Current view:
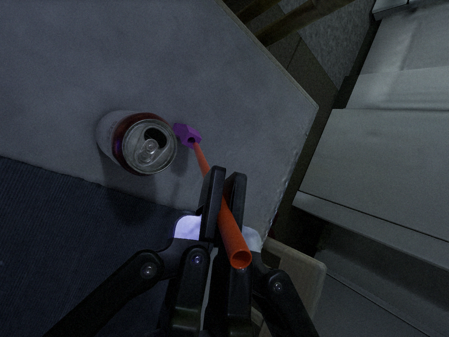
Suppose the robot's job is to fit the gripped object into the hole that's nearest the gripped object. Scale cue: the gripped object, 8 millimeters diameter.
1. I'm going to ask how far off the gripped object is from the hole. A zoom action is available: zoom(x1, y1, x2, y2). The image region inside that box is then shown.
zoom(150, 100, 250, 200)
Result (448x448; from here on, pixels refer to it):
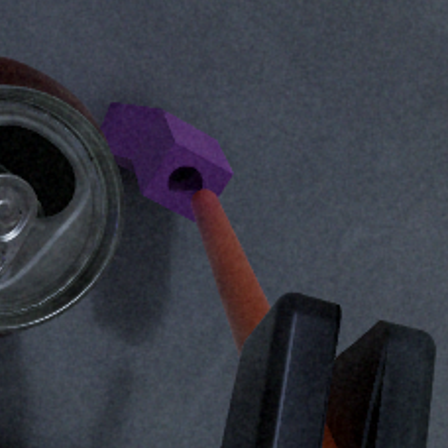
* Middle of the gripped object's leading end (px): (204, 202)
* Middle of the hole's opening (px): (185, 182)
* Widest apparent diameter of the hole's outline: 35 px
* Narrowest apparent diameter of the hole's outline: 33 px
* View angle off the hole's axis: 22°
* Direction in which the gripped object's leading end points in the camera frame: [-0.19, -0.27, 0.95]
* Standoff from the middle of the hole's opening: 18 mm
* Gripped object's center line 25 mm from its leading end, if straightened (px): (219, 238)
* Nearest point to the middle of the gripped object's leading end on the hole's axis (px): (194, 205)
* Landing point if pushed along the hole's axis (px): (195, 180)

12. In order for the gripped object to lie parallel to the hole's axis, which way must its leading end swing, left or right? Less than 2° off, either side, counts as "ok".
ok

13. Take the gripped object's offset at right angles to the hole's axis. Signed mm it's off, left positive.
-3 mm

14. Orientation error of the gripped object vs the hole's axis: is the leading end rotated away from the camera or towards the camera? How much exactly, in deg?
13° away

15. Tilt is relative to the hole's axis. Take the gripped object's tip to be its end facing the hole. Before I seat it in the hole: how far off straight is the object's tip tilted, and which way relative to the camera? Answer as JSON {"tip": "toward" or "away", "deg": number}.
{"tip": "away", "deg": 13}
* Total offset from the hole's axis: 3 mm
